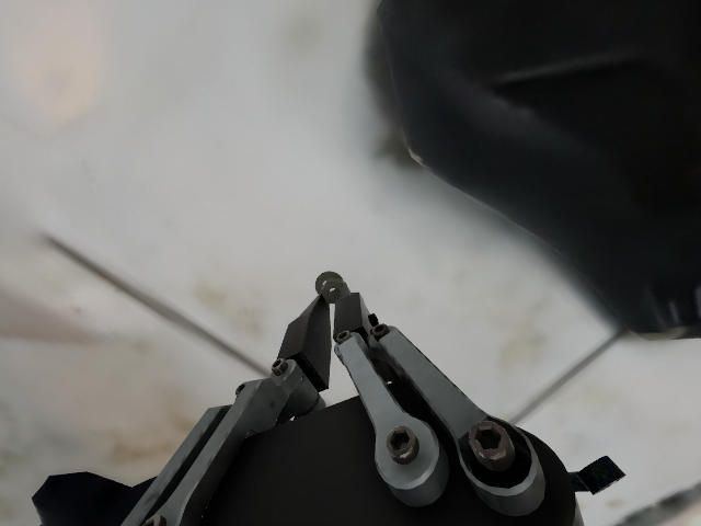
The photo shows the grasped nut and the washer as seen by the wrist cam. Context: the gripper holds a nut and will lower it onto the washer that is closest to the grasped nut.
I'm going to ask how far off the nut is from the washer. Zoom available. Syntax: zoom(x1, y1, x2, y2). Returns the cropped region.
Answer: zoom(270, 220, 380, 330)
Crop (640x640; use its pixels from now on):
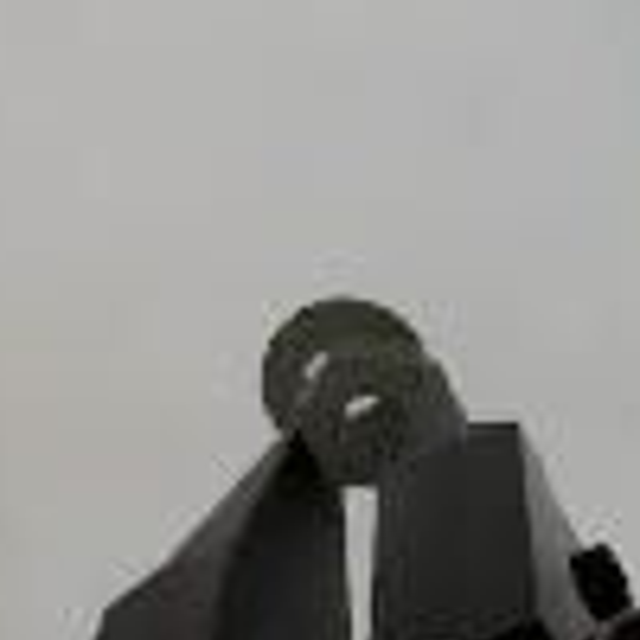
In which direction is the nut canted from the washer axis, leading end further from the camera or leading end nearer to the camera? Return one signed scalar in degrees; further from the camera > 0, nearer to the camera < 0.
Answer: -6
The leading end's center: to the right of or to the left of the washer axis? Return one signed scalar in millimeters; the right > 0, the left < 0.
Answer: +3
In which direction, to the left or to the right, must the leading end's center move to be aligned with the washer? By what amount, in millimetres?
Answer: Left, 3 mm
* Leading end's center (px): [375, 399]
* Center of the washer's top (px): [345, 384]
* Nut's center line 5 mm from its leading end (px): [374, 423]
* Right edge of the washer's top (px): [430, 391]
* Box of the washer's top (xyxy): [260, 304, 430, 463]
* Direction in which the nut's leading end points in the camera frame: [-0.03, -0.38, 0.92]
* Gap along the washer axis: 3 mm
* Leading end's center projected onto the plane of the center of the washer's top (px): [376, 387]
